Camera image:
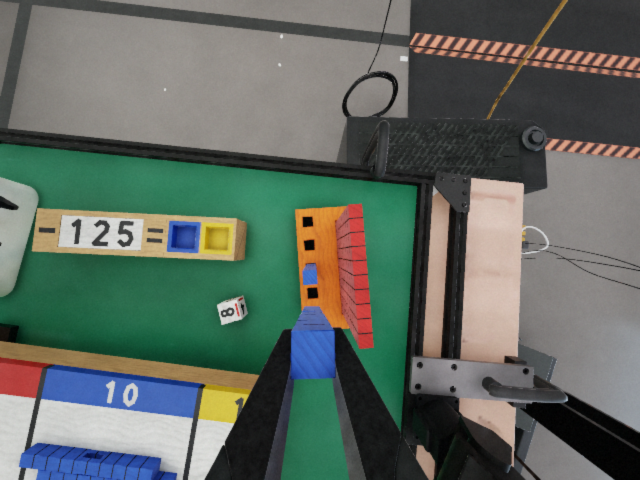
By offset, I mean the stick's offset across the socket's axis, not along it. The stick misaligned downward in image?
No
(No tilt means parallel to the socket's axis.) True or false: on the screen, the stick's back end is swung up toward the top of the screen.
True
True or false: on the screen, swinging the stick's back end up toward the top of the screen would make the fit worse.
True
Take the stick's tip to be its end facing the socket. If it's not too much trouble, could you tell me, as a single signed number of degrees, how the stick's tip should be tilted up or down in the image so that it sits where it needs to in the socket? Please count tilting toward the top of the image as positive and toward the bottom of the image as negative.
+10.4°
